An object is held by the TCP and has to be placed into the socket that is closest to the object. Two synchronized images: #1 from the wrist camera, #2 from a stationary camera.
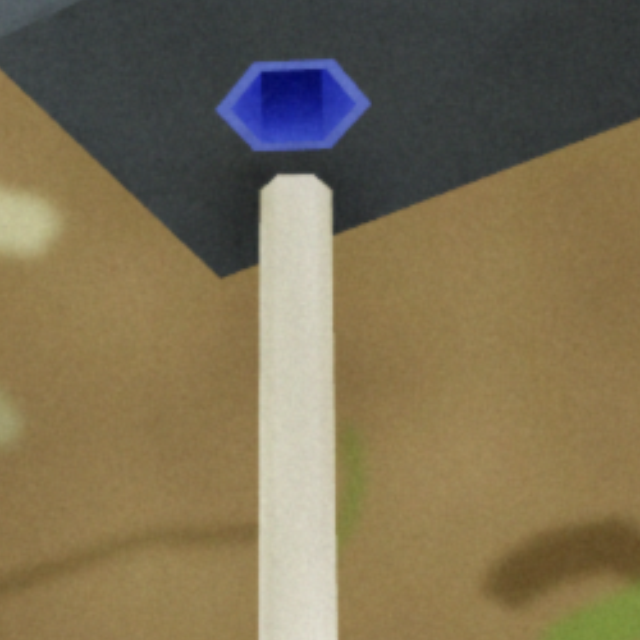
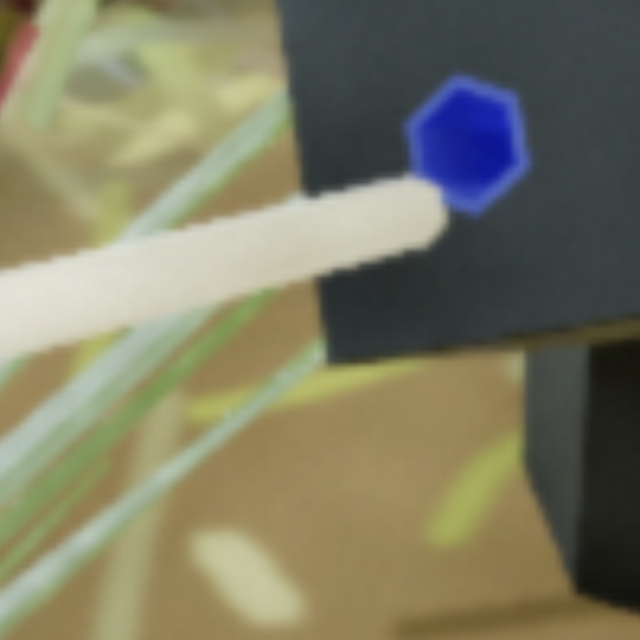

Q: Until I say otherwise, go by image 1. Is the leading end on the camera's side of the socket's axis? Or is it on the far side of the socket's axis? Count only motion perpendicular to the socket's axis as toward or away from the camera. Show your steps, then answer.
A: Image 1: leading end at (295, 190), socket at (293, 106)
Image 2: leading end at (419, 210), socket at (466, 145)
Let g be the gap along the axis, d the offset away from image 1's camera, and s the offset to the right in image 1
s ≈ 0.1 mm
In image 1 it looks 5.6 mm out along the axis: 0.74 g + 0.67 d = 5.6
In image 2 it looks 4.5 mm across the axis (down is positive): 0.96 d + 0.29 s = 4.5
Solving: g = 3.4 mm, d = 4.7 mm
Answer: Far side
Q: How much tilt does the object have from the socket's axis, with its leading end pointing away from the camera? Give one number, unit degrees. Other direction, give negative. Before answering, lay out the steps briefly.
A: If it were straight, the object would be seen about 50° from end-on
It's seen about 60° from end-on
Its back end leans 60 - 50 = 10° away from the camera, so its leading end points towards the camera
Answer: -10
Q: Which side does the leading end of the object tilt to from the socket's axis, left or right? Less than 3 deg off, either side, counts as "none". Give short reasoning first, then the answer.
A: Leading end at (295, 190)
20 mm back along its center line: (297, 465)
If it were straight, that would be at (301, 440)
The difference has a component of 4.4 px left
At about 15.84 px/mm, that's 4.4 / 15.84 = 0.3 mm
Its back end leans asin(0.3 / 20) = 1° that way, so its leading end points right
Answer: none
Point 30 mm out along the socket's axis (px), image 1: (301, 493)
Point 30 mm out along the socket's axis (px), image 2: (180, 134)
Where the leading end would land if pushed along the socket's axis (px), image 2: (446, 210)
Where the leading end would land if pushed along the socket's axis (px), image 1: (294, 153)
